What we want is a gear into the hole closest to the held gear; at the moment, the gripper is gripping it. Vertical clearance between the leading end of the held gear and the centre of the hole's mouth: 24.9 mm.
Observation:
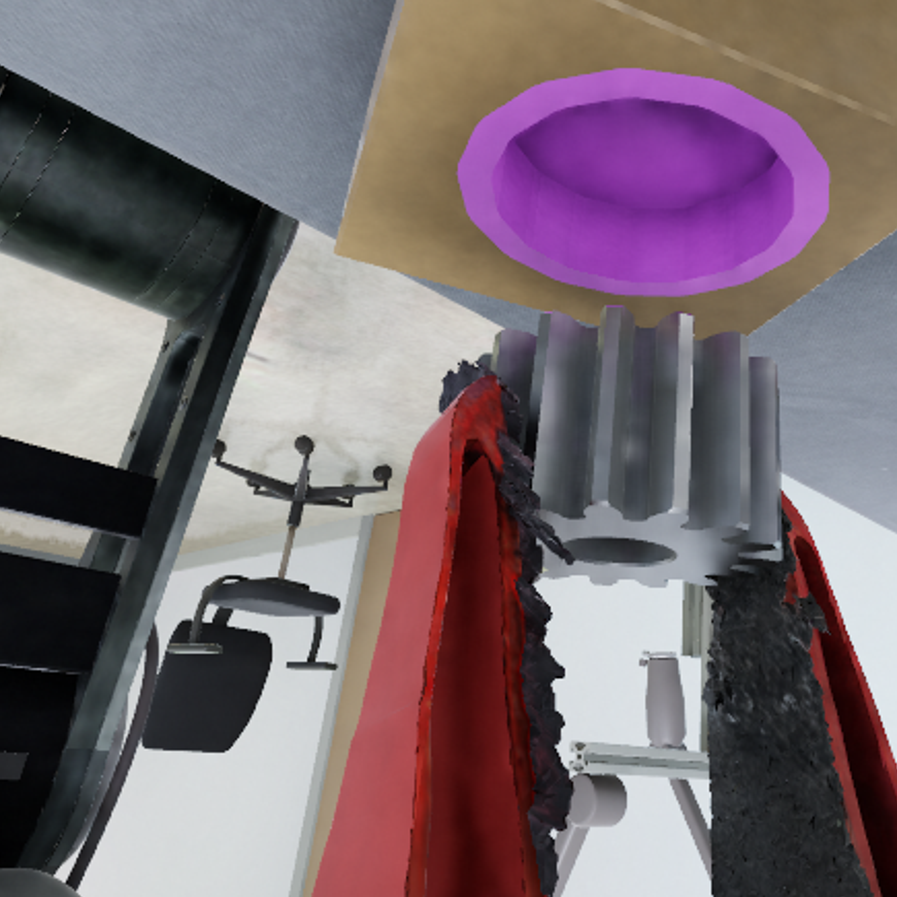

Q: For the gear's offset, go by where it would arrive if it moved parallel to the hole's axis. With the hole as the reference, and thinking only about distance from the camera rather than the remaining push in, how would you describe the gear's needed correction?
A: Closer to the camera
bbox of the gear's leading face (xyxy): [480, 304, 778, 434]
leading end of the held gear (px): (628, 379)
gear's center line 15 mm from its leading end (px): (622, 479)
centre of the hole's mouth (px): (642, 205)
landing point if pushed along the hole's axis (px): (638, 232)
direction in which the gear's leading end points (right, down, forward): [0.06, -0.90, 0.43]
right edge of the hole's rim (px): (793, 214)
